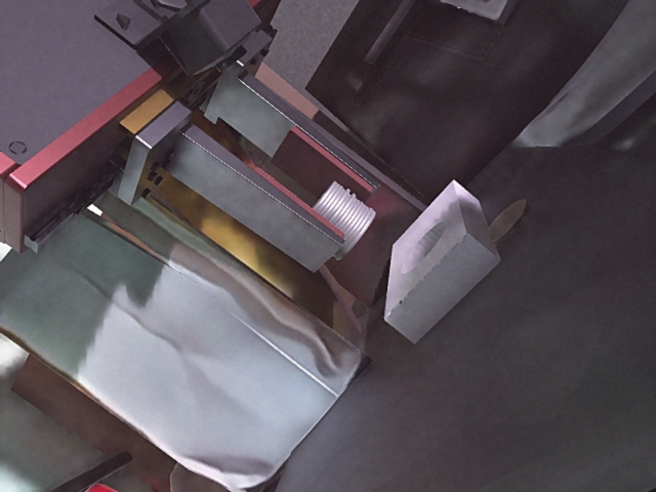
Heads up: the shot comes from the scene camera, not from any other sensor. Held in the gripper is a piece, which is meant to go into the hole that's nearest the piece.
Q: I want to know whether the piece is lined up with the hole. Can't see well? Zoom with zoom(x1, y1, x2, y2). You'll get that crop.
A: zoom(220, 160, 450, 390)
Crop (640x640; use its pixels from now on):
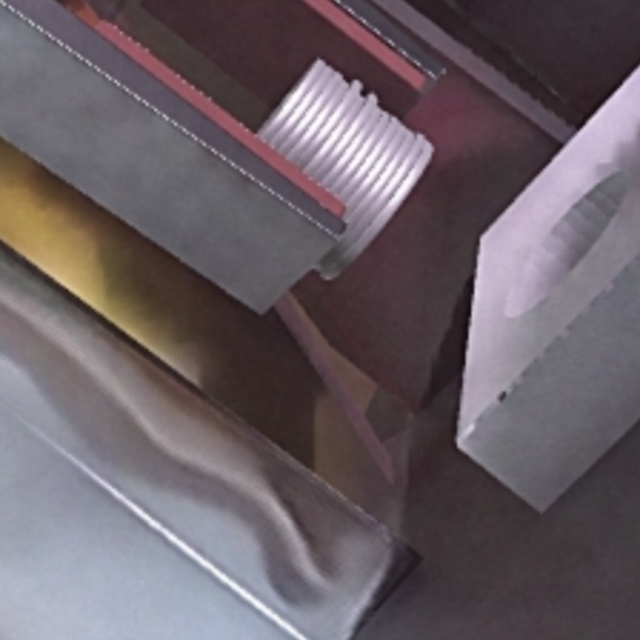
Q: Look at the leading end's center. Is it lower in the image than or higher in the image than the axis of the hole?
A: lower
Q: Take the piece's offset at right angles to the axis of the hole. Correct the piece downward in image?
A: No
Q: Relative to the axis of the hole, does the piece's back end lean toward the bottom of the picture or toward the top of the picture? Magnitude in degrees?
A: 1 degree down
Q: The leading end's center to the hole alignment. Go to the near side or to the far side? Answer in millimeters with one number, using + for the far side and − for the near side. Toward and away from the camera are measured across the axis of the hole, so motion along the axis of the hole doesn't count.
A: +2.5
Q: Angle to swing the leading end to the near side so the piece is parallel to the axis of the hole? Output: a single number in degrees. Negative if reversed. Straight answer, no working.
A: 0
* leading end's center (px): x=380, y=212
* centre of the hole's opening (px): x=566, y=243
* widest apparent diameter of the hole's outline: 188 px
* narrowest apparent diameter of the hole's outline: 42 px
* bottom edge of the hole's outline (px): x=505, y=315
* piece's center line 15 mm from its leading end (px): x=299, y=149
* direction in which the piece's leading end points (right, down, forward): [0.79, 0.61, 0.09]
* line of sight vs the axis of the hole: 77 degrees
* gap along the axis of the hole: 24.7 mm
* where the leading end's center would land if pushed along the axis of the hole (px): x=509, y=317
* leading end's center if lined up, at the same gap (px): x=439, y=138
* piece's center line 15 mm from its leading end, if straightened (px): x=301, y=148
